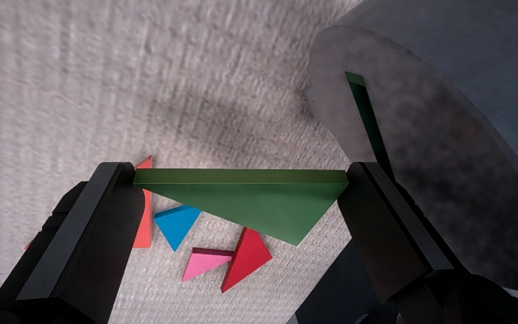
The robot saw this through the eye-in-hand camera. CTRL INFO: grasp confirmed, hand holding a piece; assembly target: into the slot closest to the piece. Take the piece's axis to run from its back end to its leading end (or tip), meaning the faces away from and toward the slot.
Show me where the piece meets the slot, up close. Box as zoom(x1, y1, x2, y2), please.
zoom(210, 20, 500, 310)
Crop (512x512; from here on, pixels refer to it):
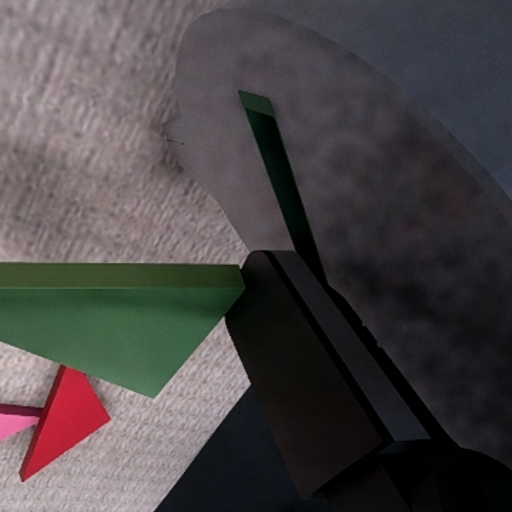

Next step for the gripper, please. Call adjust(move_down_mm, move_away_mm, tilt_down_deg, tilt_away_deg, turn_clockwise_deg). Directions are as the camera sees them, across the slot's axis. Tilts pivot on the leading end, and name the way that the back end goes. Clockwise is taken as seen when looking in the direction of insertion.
adjust(-0.2, -0.4, 10, -19, -15)
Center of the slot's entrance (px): (301, 238)
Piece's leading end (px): (243, 275)
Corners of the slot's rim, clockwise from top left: (244, 107), (274, 117), (344, 336), (318, 314)
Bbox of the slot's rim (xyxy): [244, 107, 344, 336]
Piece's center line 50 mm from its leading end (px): (58, 350)
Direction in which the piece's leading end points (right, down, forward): [0.79, -0.42, -0.45]
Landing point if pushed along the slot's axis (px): (301, 239)
